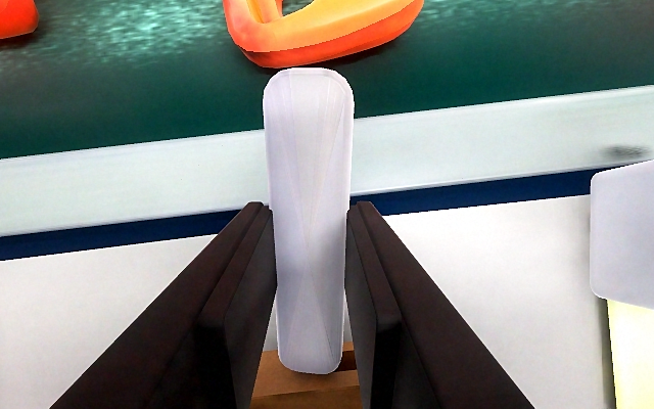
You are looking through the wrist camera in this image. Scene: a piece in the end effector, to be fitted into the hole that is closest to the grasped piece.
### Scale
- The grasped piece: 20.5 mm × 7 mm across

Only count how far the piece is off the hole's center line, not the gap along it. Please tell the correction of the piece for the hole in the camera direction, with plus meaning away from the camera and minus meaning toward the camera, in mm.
+1.5 mm

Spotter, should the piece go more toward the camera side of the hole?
No

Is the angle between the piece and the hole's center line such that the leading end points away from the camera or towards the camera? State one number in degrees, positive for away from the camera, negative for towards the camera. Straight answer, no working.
12

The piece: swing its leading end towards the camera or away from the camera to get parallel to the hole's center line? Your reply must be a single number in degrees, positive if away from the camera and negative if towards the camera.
-12

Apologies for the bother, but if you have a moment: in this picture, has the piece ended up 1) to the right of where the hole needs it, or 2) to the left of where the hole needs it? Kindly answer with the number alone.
2

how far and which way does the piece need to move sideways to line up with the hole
15.0 mm right

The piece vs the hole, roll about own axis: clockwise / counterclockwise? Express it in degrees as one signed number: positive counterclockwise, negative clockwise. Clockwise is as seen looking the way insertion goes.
-7

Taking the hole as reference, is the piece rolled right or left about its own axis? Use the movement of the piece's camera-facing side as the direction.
Left

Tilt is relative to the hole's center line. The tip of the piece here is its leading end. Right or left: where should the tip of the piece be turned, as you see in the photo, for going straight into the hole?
right

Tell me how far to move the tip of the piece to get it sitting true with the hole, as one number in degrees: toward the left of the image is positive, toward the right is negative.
-7°

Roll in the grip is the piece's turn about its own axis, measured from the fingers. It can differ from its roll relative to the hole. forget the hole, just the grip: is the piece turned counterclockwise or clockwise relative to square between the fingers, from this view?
clockwise

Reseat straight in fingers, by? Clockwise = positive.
-8°

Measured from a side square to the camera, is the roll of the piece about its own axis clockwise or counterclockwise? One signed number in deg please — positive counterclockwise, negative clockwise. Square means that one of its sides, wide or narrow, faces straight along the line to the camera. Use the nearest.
-10

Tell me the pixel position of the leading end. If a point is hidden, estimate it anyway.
(310, 366)

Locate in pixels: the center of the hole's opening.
(355, 359)

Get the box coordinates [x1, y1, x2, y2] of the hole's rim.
[321, 346, 388, 372]

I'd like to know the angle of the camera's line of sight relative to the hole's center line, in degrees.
51 deg

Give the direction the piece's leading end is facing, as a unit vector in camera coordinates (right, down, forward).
[-0.01, 0.94, 0.34]

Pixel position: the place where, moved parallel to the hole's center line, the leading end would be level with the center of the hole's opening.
(310, 369)

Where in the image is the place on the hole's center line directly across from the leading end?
(354, 356)

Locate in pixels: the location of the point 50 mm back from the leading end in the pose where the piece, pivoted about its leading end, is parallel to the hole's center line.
(289, 217)

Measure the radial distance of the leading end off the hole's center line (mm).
15.1 mm
